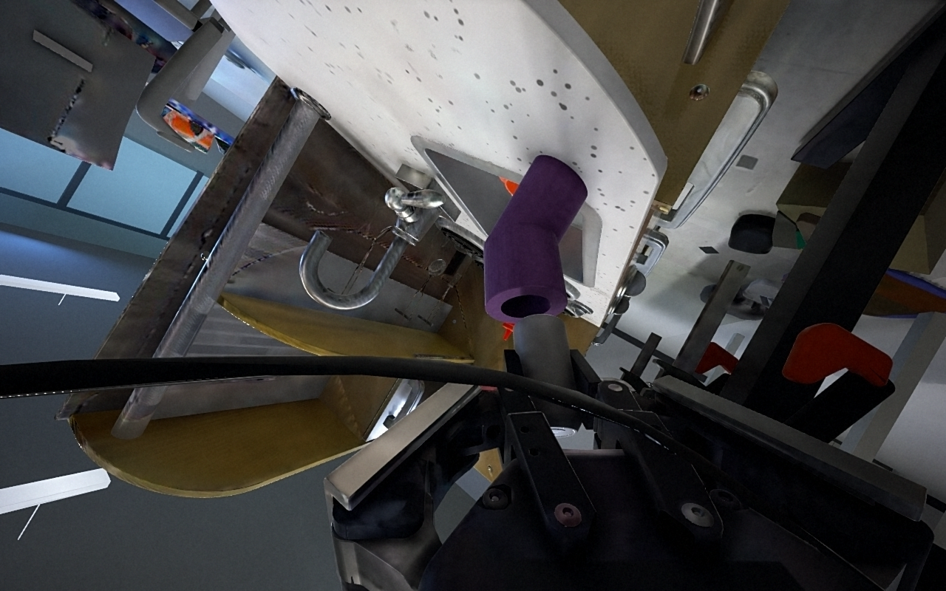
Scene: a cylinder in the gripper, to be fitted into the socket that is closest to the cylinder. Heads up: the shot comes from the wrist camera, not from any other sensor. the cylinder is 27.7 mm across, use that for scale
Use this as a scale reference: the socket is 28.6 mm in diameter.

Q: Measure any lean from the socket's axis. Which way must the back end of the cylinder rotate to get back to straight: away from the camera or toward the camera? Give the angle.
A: Away from the camera, 6°
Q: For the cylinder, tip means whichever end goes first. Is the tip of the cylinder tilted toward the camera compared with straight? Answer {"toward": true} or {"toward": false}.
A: {"toward": false}
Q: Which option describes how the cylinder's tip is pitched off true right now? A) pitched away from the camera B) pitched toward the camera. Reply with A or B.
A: A
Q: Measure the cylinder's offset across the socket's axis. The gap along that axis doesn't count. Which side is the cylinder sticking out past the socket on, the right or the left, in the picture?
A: right
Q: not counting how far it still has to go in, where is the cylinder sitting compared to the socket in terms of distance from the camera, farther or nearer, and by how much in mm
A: nearer, 3.4 mm
